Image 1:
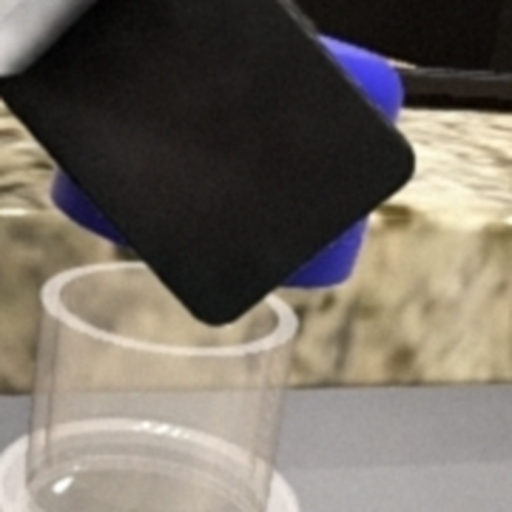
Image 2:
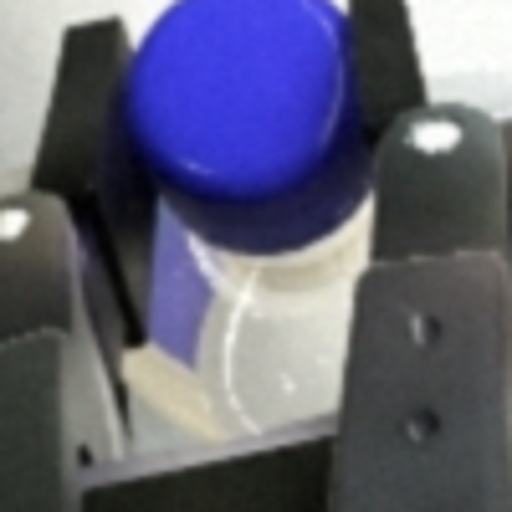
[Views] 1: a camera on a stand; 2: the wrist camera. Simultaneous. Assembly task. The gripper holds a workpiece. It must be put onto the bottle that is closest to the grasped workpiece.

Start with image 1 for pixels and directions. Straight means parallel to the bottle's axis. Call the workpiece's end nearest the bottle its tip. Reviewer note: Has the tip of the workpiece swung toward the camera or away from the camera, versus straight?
The tip has swung 2.5° toward the camera.
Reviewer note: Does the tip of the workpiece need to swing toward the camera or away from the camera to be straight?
The tip needs to swing 2.5° away from the camera.
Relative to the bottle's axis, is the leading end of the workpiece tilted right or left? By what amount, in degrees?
Left, 8.0 deg
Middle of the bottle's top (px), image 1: (168, 304)
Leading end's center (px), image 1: (198, 230)
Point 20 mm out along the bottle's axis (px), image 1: (194, 103)
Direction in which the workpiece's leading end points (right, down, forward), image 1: [-0.23, 0.92, 0.31]
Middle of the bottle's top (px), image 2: (284, 167)
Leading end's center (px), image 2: (270, 138)
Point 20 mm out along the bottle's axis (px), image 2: (269, 126)
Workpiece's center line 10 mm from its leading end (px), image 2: (256, 107)
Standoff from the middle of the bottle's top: 7.7 mm
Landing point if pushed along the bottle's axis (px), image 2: (276, 153)
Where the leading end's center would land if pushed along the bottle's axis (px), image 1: (188, 304)
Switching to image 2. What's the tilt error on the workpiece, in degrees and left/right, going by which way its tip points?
4.2° right
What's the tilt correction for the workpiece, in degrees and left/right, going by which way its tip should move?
4.2° left
